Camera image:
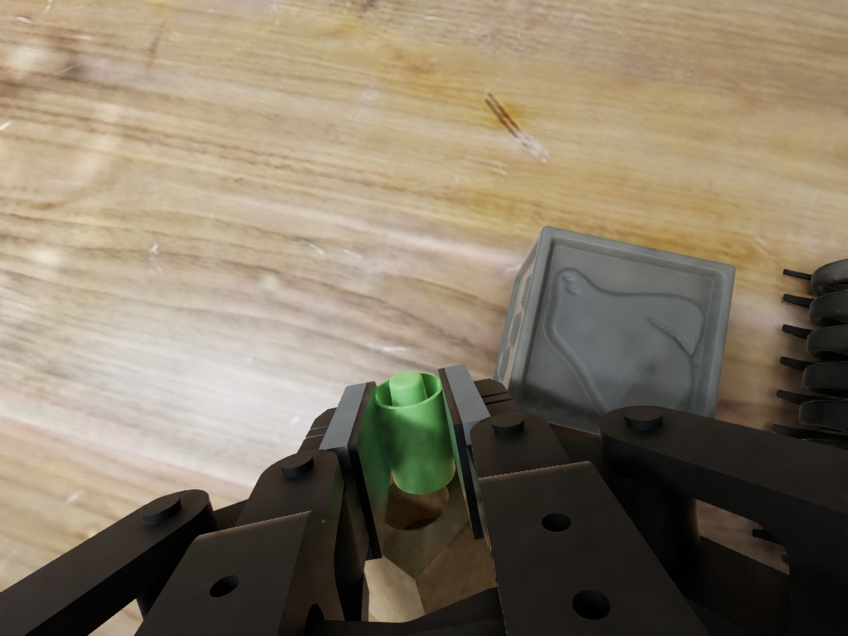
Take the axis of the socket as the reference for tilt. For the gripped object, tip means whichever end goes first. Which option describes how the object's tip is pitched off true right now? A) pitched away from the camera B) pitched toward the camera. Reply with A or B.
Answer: B

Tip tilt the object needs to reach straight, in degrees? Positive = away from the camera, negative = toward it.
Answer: +4°

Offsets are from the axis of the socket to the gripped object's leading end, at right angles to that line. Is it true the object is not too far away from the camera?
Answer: No

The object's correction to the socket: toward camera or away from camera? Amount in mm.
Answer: Toward camera, 4 mm.

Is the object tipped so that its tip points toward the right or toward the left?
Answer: Its tip points toward the left.

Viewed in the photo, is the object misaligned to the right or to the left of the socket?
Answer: Right

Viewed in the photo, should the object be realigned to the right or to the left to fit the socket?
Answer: Left

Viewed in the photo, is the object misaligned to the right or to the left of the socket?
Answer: Right
